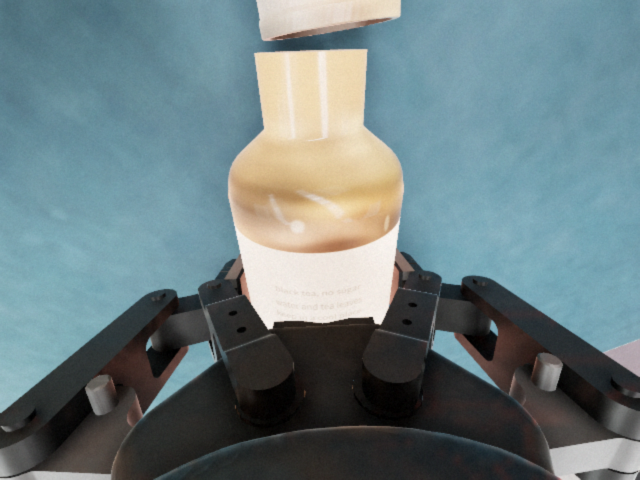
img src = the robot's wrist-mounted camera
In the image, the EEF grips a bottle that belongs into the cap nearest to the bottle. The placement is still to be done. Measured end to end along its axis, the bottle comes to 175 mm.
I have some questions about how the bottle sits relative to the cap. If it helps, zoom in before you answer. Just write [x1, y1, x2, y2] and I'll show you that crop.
[90, 0, 470, 380]
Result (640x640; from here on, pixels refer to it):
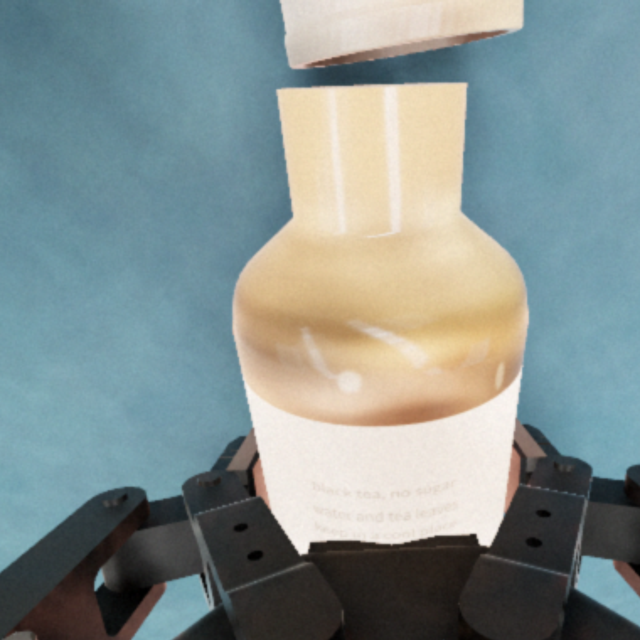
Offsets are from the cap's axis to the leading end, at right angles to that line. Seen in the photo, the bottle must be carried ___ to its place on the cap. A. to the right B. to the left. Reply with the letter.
A
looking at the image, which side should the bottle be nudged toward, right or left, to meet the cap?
right
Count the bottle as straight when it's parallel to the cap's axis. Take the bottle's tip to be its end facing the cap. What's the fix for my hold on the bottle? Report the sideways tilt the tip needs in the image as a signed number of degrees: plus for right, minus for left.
-6°
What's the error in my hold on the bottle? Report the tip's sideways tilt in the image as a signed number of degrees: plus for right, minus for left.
6°
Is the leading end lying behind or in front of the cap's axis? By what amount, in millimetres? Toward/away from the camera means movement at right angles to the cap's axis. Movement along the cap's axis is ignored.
Hard to tell from this view: probably between 18 mm in front and 3 mm behind. I'd look again from closer, or from another side.
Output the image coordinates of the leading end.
x=372, y=85
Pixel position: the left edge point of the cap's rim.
x=302, y=66
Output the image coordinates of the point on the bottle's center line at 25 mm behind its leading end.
x=377, y=228
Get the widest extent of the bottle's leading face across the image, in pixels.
189
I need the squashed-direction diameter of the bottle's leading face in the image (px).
4
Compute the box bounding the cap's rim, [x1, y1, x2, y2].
[302, 30, 508, 66]
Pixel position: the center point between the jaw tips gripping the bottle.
x=385, y=444
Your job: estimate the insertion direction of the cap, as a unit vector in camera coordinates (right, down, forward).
[-0.13, -0.83, -0.55]
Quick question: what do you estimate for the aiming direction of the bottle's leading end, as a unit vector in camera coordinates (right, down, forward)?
[-0.03, -0.83, -0.56]
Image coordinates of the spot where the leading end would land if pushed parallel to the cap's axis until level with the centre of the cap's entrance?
x=368, y=54
